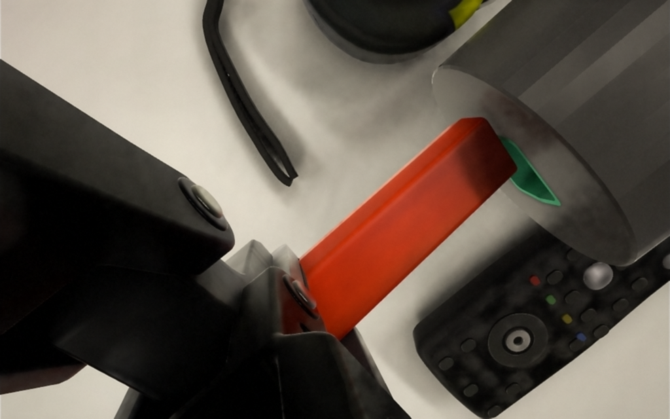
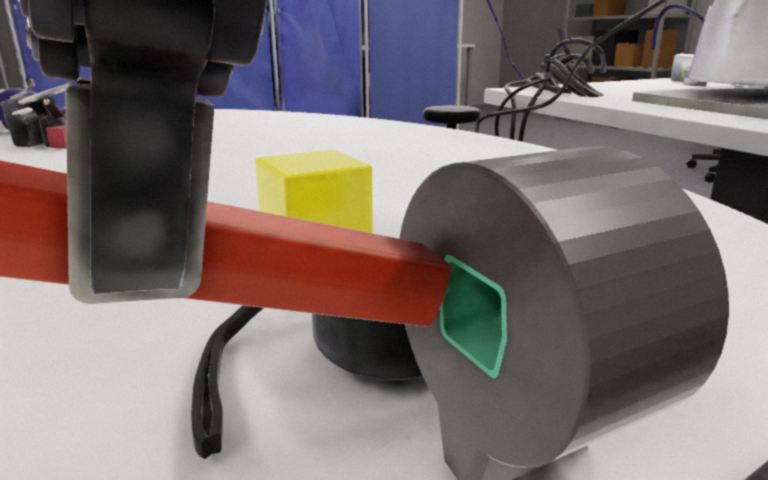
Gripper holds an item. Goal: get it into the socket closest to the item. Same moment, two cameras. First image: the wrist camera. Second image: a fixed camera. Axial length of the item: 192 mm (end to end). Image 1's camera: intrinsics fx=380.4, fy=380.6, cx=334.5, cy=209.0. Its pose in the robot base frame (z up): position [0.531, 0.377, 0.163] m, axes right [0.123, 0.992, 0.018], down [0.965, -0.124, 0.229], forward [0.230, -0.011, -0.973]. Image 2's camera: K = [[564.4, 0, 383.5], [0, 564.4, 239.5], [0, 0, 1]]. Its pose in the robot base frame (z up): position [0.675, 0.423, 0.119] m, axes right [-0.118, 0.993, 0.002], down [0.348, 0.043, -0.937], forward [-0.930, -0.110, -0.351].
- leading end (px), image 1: (481, 147)
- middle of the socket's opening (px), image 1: (515, 167)
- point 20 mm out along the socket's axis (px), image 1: (461, 212)
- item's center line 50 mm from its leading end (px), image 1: (348, 268)
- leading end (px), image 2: (425, 283)
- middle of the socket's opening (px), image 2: (470, 314)
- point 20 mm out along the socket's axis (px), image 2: (398, 333)
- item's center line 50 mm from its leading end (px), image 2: (231, 253)
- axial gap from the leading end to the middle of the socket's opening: 4.9 mm
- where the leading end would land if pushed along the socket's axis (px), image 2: (441, 280)
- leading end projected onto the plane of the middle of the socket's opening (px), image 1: (495, 135)
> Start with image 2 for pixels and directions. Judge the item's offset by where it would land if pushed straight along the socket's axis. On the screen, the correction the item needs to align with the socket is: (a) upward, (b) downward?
(b) downward
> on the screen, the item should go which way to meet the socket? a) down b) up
a
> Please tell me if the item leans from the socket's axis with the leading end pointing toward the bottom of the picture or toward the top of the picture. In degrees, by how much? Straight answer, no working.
down, 18 degrees
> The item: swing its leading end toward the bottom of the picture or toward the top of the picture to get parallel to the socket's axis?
up
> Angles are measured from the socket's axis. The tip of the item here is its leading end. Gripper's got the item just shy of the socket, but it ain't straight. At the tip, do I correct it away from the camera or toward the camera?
Toward
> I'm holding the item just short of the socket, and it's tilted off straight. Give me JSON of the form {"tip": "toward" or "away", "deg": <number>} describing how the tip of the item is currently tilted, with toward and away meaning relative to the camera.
{"tip": "away", "deg": 7}
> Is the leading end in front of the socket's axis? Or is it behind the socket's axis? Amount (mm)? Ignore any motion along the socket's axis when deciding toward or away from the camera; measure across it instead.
behind, 8.9 mm
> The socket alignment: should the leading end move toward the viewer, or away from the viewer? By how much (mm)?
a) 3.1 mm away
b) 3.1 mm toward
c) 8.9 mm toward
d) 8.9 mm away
c
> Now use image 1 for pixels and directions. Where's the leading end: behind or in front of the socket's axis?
in front
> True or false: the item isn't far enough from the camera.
True
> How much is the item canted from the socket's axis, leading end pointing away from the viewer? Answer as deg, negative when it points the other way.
19
